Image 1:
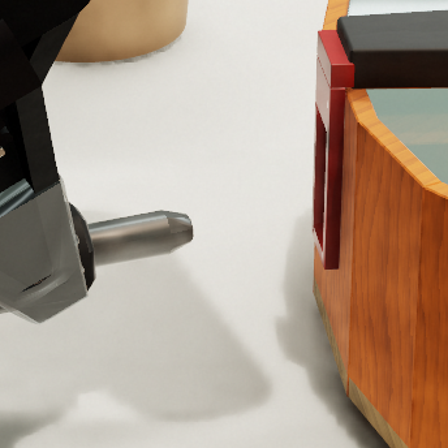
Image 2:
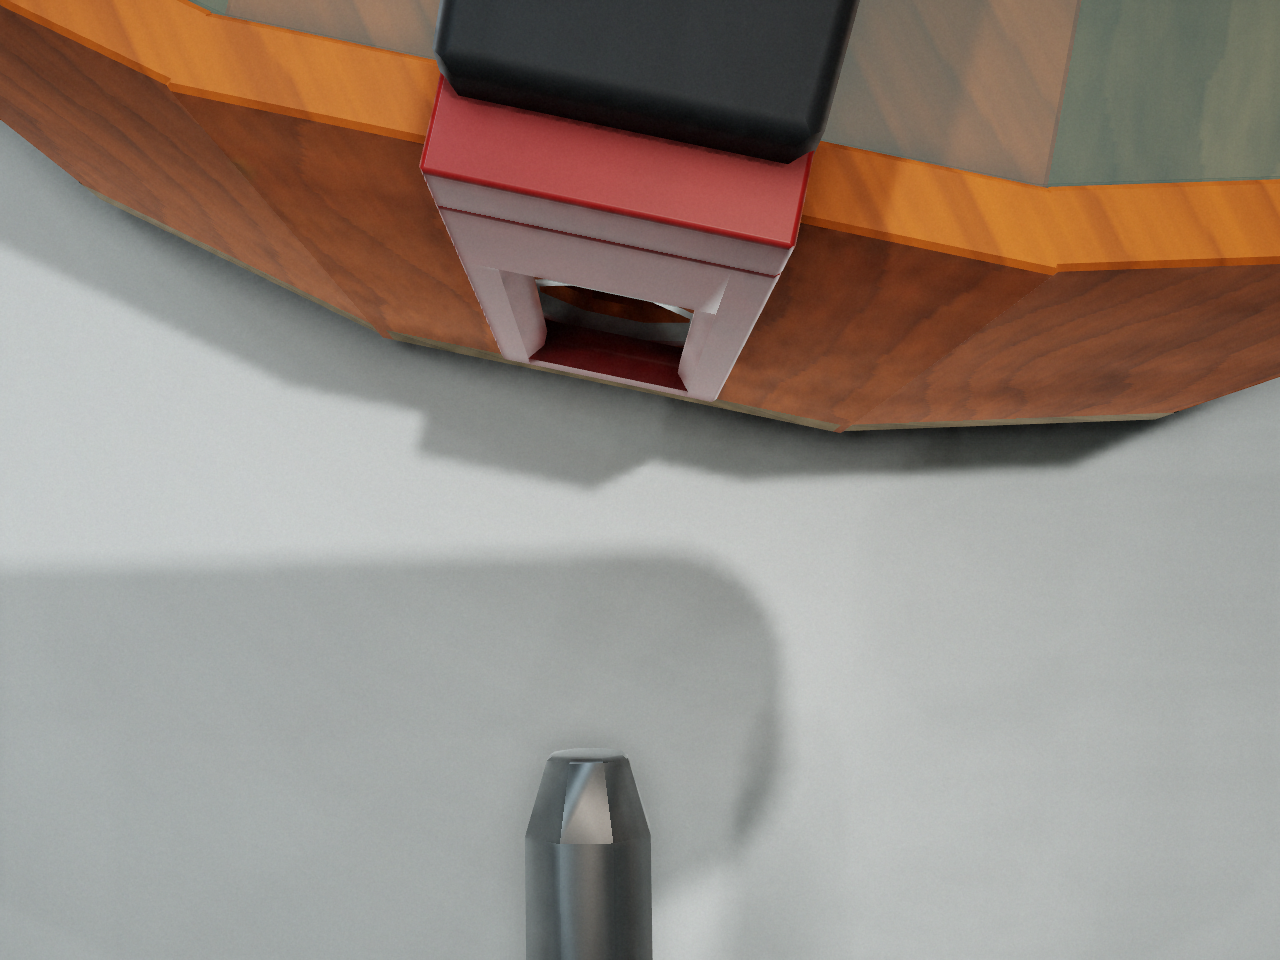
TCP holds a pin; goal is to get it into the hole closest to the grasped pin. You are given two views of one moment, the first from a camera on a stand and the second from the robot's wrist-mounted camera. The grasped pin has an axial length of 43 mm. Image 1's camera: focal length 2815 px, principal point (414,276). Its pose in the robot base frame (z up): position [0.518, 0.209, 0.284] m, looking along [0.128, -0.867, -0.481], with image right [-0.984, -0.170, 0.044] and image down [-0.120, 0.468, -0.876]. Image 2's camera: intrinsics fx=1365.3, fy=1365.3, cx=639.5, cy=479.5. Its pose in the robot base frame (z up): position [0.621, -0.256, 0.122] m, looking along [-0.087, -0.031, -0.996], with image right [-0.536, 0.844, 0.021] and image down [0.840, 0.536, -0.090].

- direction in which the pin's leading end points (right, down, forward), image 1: [0.92, -0.19, 0.35]
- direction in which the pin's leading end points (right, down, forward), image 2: [-0.02, -1.00, 0.06]
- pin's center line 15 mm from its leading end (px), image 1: (114,242)
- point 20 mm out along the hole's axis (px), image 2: (540,658)
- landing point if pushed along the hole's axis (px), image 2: (664,368)
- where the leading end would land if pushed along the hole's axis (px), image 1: (322,219)
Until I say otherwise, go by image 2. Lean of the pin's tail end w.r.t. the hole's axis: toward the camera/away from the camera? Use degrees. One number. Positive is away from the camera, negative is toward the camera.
1
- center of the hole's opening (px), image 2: (606,337)
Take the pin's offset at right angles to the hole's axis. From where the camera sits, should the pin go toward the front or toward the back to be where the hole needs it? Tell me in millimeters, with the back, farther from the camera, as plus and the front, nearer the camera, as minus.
-6.8 mm
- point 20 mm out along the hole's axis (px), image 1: (216,184)
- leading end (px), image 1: (189,227)
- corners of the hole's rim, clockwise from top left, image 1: (317,109), (326,132), (323,247), (314,222)
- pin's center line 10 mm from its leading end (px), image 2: (589,909)
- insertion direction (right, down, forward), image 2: [0.20, -0.98, 0.09]
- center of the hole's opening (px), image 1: (320,178)
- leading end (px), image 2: (587,752)
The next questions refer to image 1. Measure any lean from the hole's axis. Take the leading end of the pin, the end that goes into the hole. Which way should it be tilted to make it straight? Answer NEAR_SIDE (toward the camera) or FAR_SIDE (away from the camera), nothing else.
NEAR_SIDE
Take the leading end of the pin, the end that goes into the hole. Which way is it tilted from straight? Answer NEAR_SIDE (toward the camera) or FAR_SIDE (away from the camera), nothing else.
FAR_SIDE
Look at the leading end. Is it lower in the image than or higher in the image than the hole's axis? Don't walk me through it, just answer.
lower
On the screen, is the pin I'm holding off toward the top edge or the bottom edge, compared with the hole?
bottom
